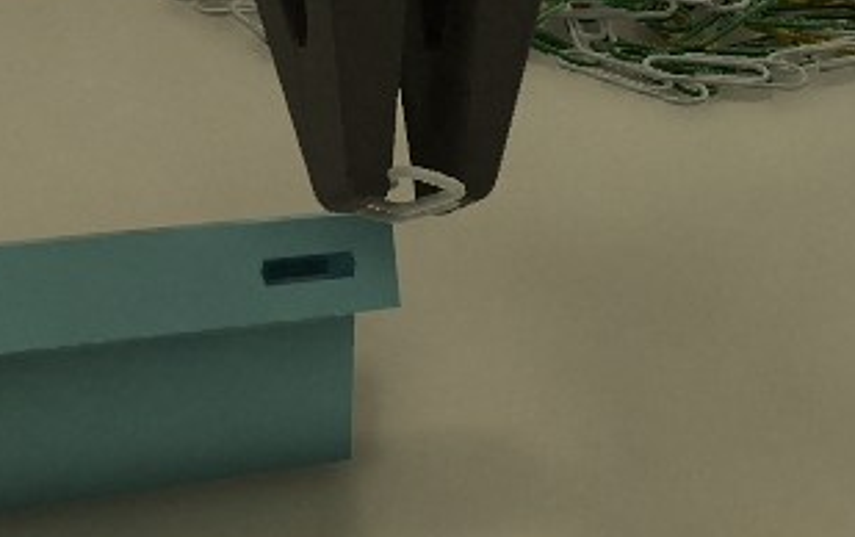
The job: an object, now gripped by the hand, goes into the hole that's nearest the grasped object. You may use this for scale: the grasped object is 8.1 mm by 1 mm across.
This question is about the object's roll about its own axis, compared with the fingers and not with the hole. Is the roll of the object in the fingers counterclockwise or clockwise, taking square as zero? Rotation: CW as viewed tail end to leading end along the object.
Clockwise
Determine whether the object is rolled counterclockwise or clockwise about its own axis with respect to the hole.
Clockwise
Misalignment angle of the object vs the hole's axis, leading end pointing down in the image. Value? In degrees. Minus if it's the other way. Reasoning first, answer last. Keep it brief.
Leading end at (358, 210)
20 mm back along its center line: (415, 190)
If it were straight, that would be at (417, 209)
The difference has a component of 19.0 px up in the image
At about 10.91 px/mm, that's 19.0 / 10.91 = 1.7 mm
Its tail end leans asin(1.7 / 20) = 5° that way, so its leading end points down in the image
Answer: 5
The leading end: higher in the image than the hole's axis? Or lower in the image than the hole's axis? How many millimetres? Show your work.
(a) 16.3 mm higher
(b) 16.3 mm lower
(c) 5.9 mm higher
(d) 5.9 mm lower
Leading end at (358, 210), hole at (308, 268)
Gap along the axis ≈ 1.2 mm
Pushed straight in, it lands at (355, 210)
Its miss has a component of 58.2 px up in the image
Scale that way ≈ 9.91 px/mm
Offset = 58.2 / 9.91 = 5.9 mm
Answer: c
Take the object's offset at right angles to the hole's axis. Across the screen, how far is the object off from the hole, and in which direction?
4.9 mm to the right
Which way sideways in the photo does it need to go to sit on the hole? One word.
left
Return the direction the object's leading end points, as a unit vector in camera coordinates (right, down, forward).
[-0.41, 0.03, 0.91]
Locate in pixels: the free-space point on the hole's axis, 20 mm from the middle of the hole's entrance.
(362, 274)
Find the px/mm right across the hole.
9.8
